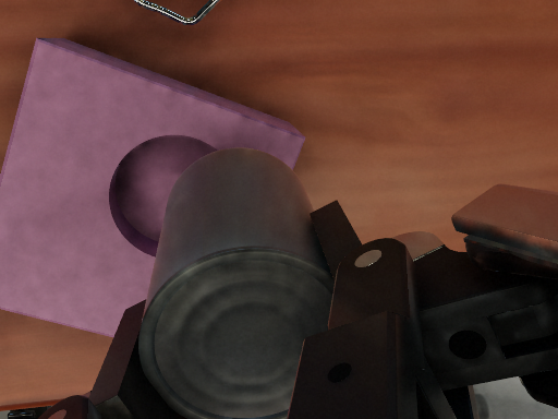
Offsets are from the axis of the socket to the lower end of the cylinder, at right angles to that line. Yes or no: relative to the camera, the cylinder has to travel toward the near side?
No

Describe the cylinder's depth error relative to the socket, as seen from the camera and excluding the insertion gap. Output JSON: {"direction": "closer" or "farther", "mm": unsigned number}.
{"direction": "closer", "mm": 0.9}

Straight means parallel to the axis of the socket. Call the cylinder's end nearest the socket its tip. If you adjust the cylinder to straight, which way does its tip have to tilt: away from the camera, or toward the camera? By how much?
Away from the camera, 6 degrees

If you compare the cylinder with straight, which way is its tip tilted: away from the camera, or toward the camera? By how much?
Toward the camera, 6 degrees

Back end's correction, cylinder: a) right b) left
a

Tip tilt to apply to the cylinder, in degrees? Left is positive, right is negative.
+2°

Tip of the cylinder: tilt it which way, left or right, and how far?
2° to the left

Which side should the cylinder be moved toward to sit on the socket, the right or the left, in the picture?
left
